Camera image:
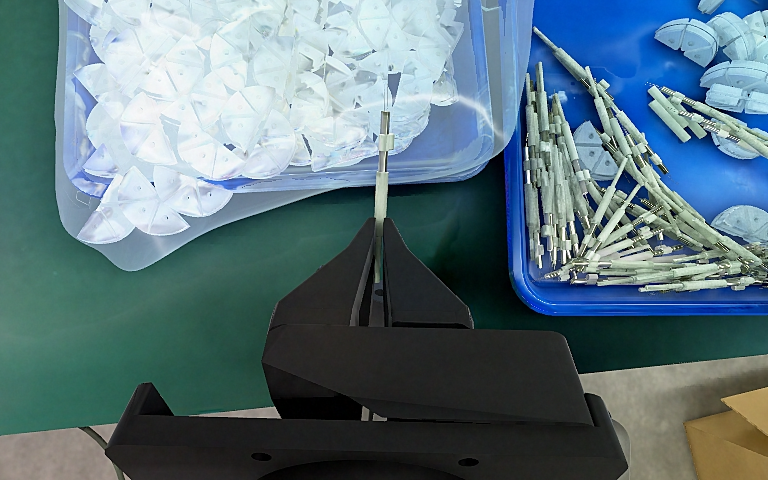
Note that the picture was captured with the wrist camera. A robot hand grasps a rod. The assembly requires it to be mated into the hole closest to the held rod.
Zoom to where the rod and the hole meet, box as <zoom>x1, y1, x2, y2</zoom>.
<zoom>330, 210, 460, 340</zoom>
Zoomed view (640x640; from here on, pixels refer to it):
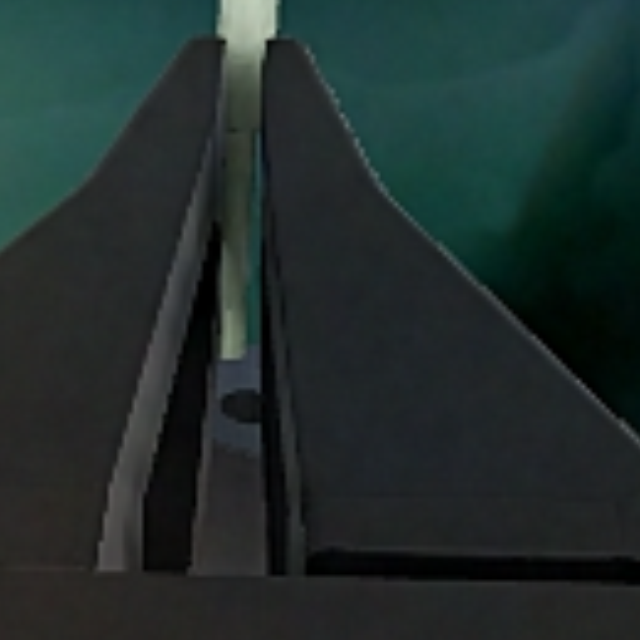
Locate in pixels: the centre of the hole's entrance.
[249, 407]
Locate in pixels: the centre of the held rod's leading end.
[230, 355]
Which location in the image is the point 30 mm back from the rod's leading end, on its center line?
[247, 23]
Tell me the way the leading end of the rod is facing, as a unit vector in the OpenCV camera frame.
[-0.05, 0.94, 0.35]
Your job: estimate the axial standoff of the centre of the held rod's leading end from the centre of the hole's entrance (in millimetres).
7 mm
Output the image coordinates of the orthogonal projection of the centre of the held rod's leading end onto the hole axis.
[257, 344]
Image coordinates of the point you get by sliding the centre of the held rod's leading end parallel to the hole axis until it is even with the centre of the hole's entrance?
[222, 418]
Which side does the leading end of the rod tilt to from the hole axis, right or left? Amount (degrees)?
right, 4 deg
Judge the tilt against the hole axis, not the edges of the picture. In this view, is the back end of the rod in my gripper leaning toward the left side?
Yes
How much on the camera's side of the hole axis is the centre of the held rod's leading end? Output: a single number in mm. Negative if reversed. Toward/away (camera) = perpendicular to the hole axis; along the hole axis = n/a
2
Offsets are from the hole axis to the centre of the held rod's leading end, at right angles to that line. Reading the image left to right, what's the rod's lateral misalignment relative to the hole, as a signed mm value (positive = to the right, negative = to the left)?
-2 mm
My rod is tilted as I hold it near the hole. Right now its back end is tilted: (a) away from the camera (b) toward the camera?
a
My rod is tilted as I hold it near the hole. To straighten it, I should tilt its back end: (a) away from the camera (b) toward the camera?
b
